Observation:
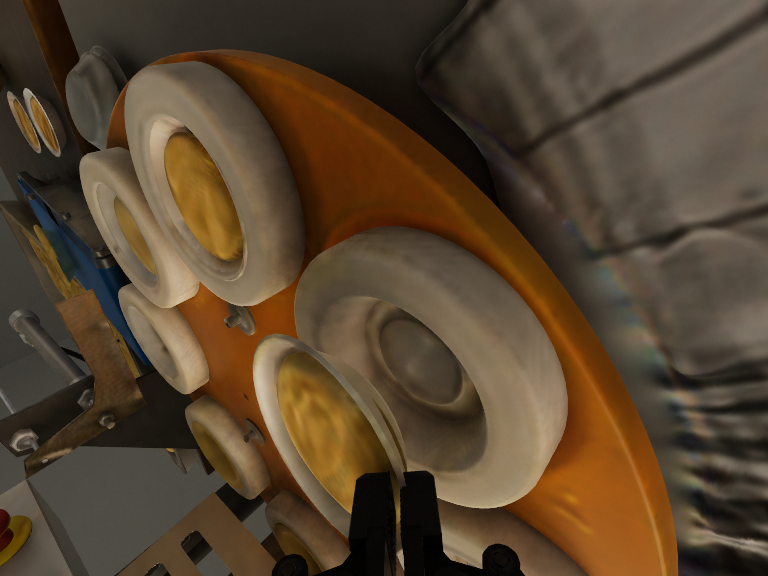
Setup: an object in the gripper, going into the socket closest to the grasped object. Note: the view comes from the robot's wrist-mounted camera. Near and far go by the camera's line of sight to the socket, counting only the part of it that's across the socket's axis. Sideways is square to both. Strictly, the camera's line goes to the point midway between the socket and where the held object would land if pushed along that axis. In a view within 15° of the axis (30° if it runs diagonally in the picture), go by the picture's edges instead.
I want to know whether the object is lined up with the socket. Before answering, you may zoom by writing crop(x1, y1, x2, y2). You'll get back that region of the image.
crop(270, 230, 590, 550)
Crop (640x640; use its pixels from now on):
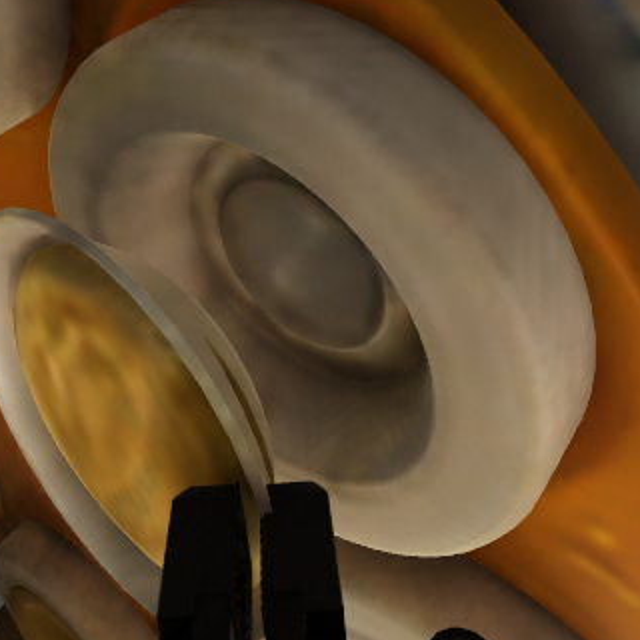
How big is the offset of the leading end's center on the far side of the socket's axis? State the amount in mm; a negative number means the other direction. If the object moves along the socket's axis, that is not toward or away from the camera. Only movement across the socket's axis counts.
6.2
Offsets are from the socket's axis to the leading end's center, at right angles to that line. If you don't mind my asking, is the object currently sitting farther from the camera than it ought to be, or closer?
farther
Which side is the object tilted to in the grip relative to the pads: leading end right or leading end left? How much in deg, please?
43° right
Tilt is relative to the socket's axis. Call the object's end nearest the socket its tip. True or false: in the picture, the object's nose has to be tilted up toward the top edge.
True
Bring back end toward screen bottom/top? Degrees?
Toward screen bottom, 5°
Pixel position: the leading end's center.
[167, 380]
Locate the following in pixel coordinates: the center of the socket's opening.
[248, 316]
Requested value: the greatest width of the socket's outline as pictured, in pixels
422
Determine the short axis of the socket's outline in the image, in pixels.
223
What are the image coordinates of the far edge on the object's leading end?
[122, 421]
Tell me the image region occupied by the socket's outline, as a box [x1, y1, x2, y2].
[108, 134, 433, 485]
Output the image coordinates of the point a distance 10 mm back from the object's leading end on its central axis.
[120, 414]
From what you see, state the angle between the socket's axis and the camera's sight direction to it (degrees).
58
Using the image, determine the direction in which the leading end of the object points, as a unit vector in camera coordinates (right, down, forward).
[0.69, -0.35, 0.63]
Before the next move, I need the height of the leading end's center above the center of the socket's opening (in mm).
16.1
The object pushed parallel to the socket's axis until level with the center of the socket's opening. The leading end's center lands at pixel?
[229, 323]
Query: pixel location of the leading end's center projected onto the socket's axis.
[185, 374]
